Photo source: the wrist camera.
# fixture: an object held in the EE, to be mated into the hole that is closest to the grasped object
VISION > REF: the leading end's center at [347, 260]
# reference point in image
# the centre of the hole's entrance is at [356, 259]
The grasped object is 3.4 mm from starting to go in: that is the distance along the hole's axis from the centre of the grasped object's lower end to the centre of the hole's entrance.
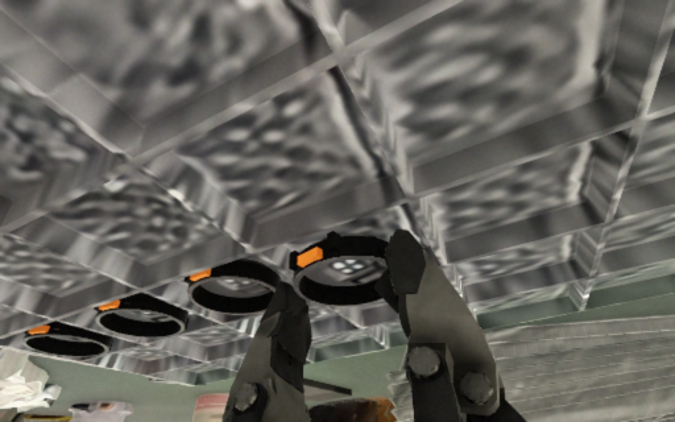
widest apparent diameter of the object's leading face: 101 px
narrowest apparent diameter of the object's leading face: 51 px
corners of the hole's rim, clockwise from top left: [259, 251], [408, 201], [441, 265], [321, 297]
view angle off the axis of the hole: 60°
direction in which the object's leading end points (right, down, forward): [-0.05, -0.78, 0.62]

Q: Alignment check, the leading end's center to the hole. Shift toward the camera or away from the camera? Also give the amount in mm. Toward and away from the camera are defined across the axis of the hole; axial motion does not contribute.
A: away, 5.6 mm

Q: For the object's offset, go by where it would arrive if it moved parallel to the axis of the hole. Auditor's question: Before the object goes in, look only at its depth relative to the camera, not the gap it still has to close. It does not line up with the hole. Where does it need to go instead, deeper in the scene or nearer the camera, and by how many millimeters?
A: Deeper in the scene, 5.6 mm

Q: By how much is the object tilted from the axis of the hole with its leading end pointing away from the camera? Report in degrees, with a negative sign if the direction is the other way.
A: -1
